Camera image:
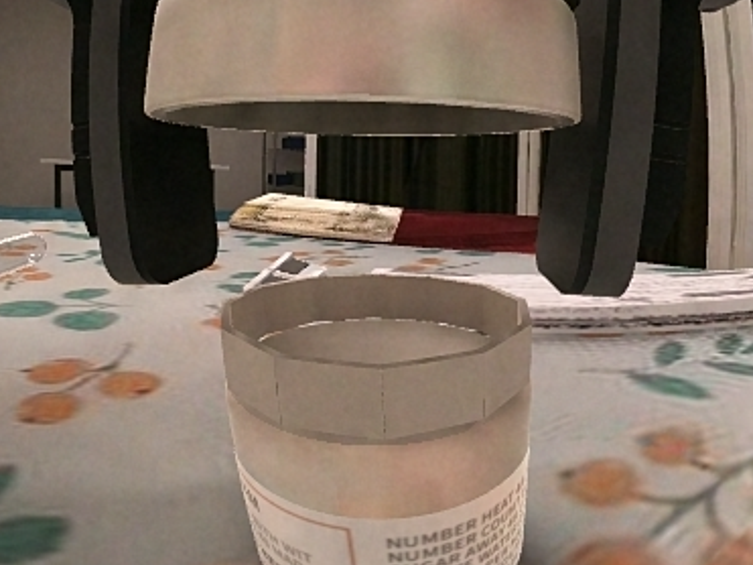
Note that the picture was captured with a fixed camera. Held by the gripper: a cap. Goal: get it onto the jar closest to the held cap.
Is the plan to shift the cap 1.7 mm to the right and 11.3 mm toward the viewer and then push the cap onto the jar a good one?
No. That move goes the wrong way. Move the cap 1.7 mm to the right and 11.3 mm away from the viewer. Then slide it straight on.
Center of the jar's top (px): [375, 306]
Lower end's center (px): [362, 124]
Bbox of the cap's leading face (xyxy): [143, 96, 580, 135]
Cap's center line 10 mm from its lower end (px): [364, 48]
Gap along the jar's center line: 27.2 mm
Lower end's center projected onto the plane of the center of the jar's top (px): [363, 330]
